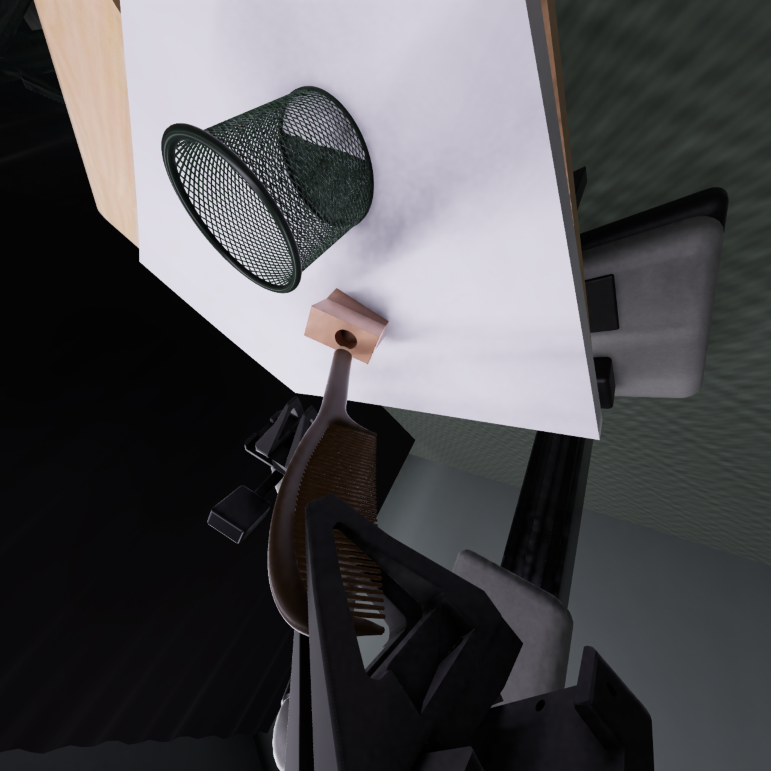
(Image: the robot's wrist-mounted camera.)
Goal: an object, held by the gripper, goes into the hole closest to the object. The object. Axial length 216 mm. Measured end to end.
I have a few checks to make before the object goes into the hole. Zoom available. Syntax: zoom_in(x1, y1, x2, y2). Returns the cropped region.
zoom_in(300, 310, 400, 410)
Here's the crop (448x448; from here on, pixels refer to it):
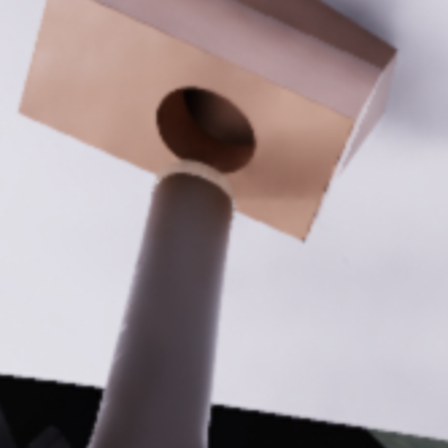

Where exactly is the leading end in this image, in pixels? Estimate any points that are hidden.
(196, 185)

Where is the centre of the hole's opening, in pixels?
(205, 131)

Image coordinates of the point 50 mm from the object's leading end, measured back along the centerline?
(175, 295)

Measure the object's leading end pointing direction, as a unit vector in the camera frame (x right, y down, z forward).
[-0.06, -0.55, 0.84]

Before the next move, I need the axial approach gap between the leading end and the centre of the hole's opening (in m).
0.0118 m

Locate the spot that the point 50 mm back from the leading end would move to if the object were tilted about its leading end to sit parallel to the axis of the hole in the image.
(122, 275)

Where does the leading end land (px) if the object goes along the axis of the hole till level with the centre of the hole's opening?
(210, 168)

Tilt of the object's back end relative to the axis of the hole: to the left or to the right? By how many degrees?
Right, 12°

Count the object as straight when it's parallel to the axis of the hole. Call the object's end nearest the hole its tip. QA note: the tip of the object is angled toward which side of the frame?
Left

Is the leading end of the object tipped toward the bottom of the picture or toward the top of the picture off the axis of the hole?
Up

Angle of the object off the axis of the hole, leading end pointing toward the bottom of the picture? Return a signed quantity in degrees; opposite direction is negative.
-5

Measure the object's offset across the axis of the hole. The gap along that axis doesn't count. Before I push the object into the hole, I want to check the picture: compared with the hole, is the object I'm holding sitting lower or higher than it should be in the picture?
lower

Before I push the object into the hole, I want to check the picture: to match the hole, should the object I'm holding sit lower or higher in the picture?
higher
